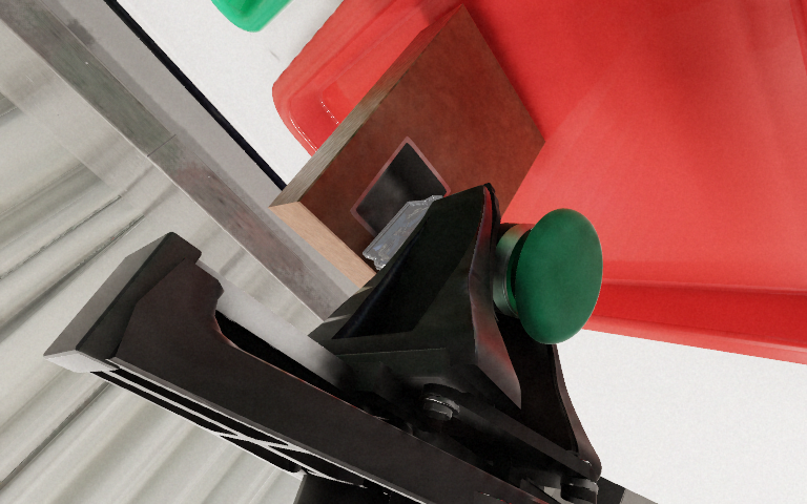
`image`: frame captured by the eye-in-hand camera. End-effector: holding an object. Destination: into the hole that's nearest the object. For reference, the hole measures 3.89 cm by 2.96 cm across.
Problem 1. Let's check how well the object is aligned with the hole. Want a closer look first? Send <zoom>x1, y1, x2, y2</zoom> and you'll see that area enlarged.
<zoom>280, 110, 650, 480</zoom>
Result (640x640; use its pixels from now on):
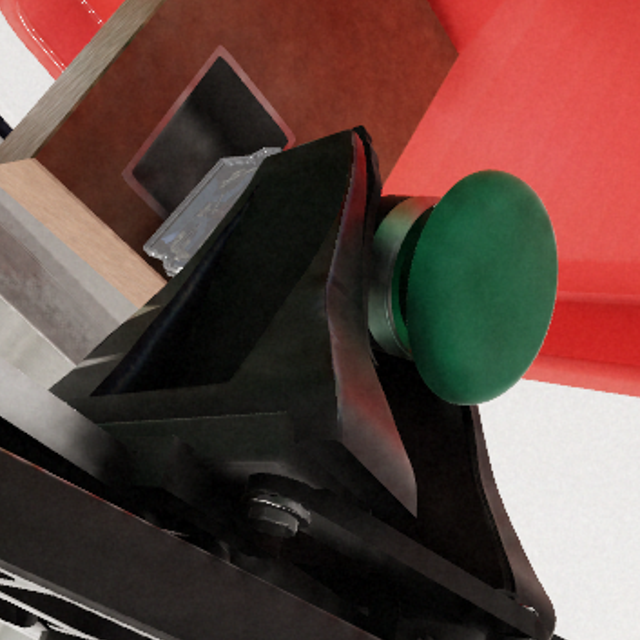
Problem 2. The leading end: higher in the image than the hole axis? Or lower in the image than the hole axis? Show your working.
Leading end at (215, 243), hole at (216, 155)
Gap along the axis ≈ 1.6 mm
Pushed straight in, it lands at (211, 243)
Its miss has a component of 88.1 px toward the bottom of the picture
Scale that way ≈ 4.18 px/mm
Offset = 88.1 / 4.18 = 21.1 mm
Answer: Lower
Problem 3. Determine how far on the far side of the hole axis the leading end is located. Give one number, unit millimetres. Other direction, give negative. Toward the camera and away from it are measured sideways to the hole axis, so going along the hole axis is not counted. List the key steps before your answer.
Leading end at (215, 243), hole at (216, 155)
Gap along the axis ≈ 1.6 mm
Pushed straight in, it lands at (211, 243)
Its miss has a component of 9.5 px nearer to the camera
Scale that way ≈ 3.35 px/mm
Offset = 9.5 / 3.35 = 2.8 mm
Answer: -2.8
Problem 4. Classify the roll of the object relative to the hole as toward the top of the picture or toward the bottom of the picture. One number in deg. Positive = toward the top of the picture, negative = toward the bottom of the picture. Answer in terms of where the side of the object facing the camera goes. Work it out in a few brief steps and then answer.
Across its leading end, its midline runs from (176, 290) to (251, 200)
Matched to the hole, that would run from (179, 294) to (248, 196)
So it's rolled about 5° toward the top of the picture
Answer: +5
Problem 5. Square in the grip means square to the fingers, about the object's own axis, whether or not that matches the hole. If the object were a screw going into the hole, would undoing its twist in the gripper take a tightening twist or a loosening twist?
It would take a loosening twist of 7 degrees.
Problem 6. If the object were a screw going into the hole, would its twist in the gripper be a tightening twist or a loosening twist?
It would be a tightening twist of 7 degrees.
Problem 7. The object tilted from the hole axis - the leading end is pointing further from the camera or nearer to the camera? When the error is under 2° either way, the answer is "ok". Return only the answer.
ok
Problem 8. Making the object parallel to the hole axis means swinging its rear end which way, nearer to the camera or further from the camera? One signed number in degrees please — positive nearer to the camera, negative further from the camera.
+1
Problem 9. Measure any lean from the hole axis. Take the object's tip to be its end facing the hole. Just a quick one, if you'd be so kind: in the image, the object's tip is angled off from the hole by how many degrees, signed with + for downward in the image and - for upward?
-4°
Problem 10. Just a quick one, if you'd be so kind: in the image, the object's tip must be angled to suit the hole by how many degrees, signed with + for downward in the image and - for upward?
+4°
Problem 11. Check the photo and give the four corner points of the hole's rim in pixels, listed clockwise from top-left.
(220, 53), (290, 139), (212, 257), (129, 173)
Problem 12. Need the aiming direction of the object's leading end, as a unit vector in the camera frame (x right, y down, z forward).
[-0.60, -0.10, 0.79]
